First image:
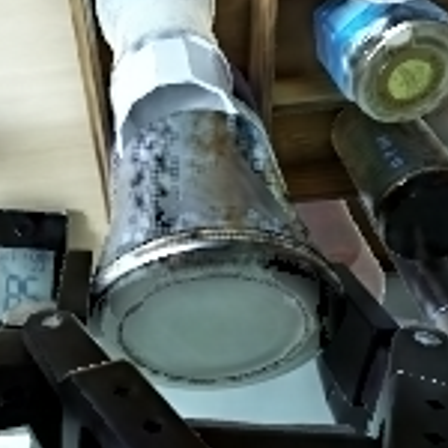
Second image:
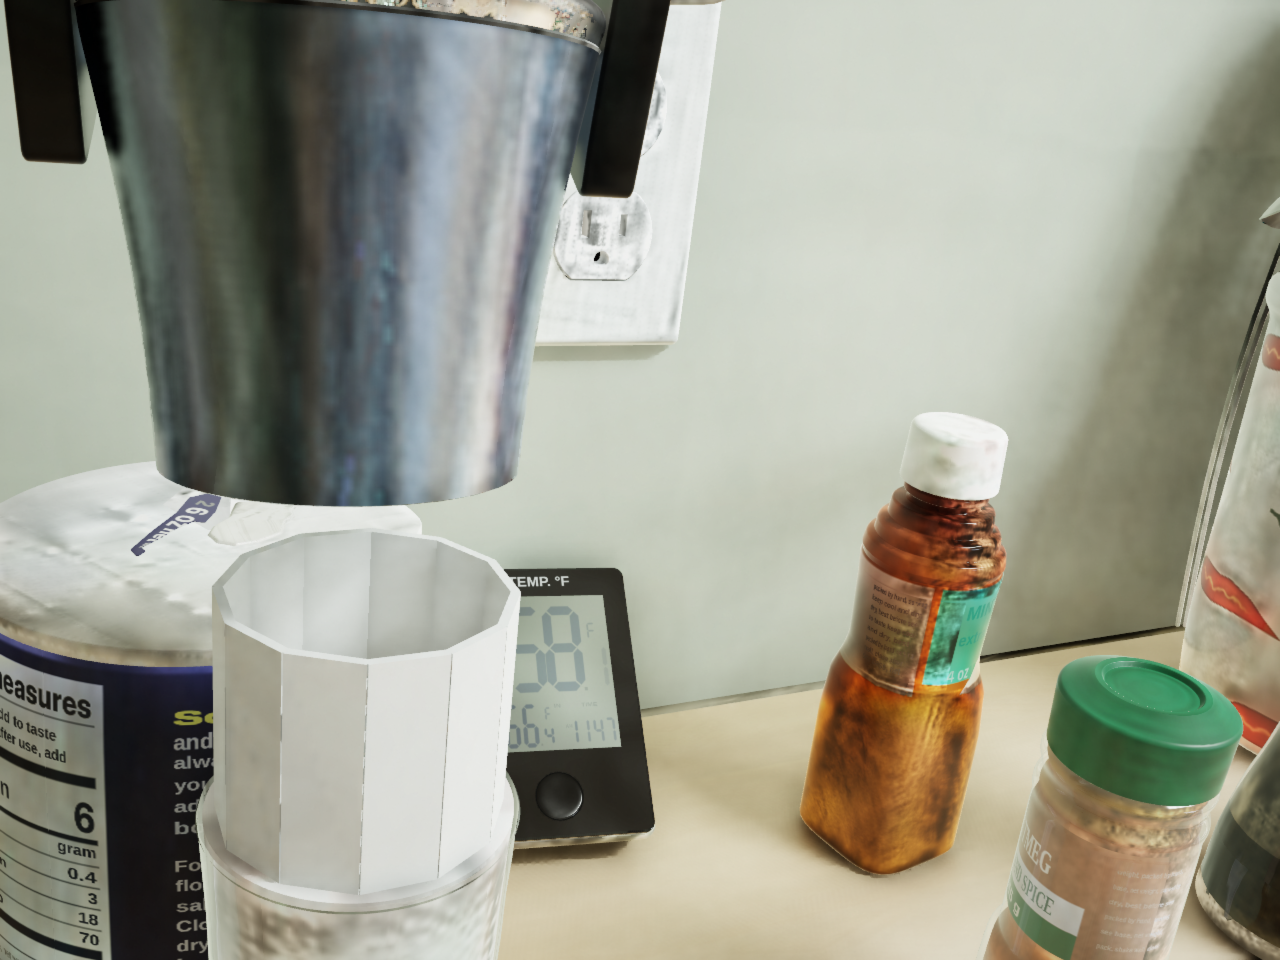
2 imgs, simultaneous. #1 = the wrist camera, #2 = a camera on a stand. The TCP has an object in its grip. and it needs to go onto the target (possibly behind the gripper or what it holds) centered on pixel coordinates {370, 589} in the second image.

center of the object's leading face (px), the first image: x=192, y=171
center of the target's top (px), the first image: x=177, y=136
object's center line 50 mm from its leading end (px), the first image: x=207, y=296
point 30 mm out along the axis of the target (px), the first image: x=184, y=185
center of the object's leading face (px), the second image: x=342, y=464
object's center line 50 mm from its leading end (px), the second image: x=347, y=79
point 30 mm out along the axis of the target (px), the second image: x=377, y=383
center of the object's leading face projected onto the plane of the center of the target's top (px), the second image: x=339, y=581
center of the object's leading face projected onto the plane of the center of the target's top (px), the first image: x=187, y=144
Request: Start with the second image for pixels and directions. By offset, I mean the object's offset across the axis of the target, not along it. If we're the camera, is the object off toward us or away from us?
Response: away from us
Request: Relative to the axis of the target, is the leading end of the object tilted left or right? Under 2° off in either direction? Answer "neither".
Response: neither
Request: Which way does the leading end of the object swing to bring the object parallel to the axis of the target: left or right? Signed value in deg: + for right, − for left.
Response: -1
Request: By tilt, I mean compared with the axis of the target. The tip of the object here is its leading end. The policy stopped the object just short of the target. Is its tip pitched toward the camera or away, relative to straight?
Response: Its tip is pitched toward the camera.
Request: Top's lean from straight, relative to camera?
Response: 9° away from the camera.
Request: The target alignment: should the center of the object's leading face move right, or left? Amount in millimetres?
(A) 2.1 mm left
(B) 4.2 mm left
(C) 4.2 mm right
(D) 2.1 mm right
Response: C
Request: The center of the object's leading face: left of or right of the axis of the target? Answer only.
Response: left
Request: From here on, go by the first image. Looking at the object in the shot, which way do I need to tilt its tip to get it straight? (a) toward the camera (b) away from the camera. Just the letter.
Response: b
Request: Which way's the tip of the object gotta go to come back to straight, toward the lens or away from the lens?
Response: Away
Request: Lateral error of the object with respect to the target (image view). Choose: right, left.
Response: Right
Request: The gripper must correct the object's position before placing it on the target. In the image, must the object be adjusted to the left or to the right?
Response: To the left
